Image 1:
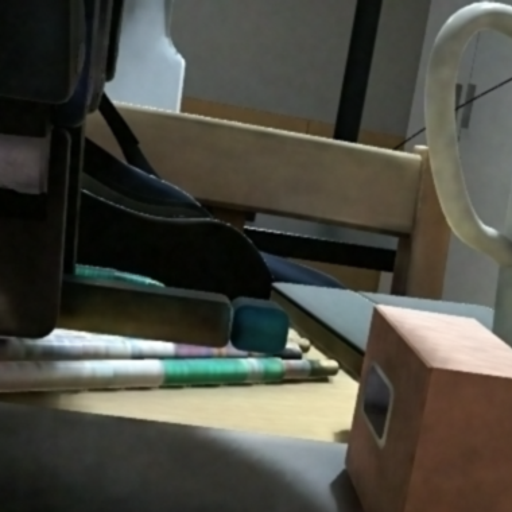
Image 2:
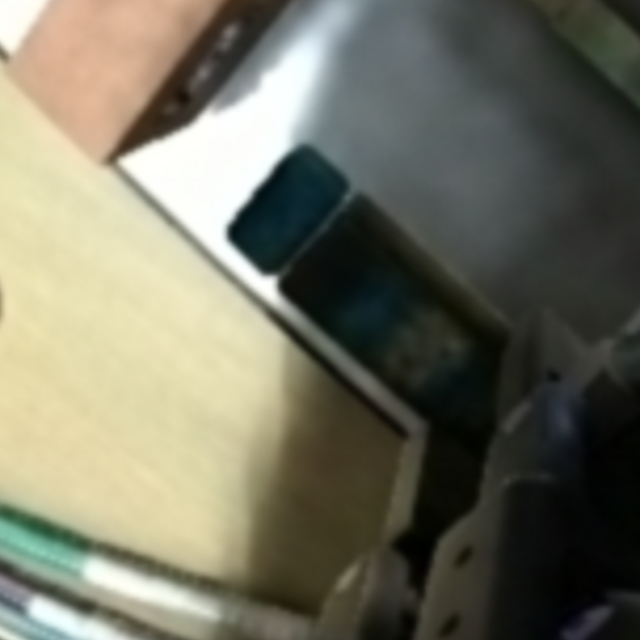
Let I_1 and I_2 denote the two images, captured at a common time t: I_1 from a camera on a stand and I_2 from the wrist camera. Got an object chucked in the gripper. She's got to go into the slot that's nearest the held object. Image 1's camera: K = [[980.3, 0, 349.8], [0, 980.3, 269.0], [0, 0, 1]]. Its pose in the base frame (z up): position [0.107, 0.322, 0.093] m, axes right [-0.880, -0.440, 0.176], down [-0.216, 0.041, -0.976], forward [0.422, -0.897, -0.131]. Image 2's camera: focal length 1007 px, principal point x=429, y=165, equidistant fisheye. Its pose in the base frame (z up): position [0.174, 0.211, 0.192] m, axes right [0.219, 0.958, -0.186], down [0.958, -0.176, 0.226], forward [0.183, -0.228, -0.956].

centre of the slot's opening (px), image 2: x=207, y=65
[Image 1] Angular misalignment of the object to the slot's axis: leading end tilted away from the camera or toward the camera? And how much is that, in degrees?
toward, 0.6 degrees
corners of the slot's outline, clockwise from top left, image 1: x=371, y=362, x=391, y=391, x=381, y=443, x=362, y=409
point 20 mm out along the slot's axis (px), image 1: x=278, y=388
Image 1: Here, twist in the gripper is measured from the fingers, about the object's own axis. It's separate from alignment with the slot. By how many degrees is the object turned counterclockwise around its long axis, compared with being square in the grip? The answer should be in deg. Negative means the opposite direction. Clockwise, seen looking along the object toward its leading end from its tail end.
+9.6
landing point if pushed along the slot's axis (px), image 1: x=382, y=342
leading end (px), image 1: x=284, y=328
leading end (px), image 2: x=259, y=186
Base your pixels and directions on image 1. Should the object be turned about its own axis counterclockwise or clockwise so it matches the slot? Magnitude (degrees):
clockwise, 5.8 degrees
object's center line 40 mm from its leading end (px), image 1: x=80, y=302
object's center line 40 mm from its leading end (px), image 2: x=455, y=363
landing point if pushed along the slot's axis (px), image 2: x=163, y=96
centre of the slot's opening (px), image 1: x=376, y=400
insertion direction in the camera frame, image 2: [-0.74, -0.67, -0.01]
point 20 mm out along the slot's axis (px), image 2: x=297, y=148
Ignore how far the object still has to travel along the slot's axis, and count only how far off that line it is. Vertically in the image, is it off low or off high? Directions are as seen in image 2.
Low
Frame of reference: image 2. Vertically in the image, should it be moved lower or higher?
Higher
